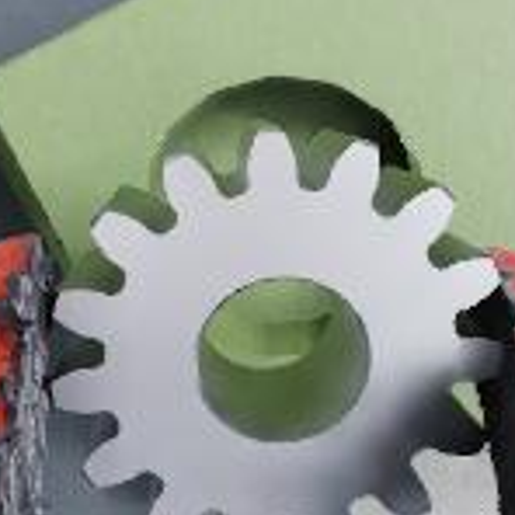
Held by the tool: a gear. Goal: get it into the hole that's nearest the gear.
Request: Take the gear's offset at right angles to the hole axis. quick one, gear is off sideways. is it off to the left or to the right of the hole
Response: to the left

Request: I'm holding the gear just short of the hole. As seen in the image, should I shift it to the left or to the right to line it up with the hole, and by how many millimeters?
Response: To the right, 2.6 mm

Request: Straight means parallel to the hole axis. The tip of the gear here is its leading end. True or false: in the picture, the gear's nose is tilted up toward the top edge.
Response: False

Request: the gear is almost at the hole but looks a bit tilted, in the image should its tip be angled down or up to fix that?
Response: its tip should be angled up.

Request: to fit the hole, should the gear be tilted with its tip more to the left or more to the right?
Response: right

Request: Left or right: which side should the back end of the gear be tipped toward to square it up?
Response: Left

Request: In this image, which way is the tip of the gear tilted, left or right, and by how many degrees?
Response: Left, 4 degrees
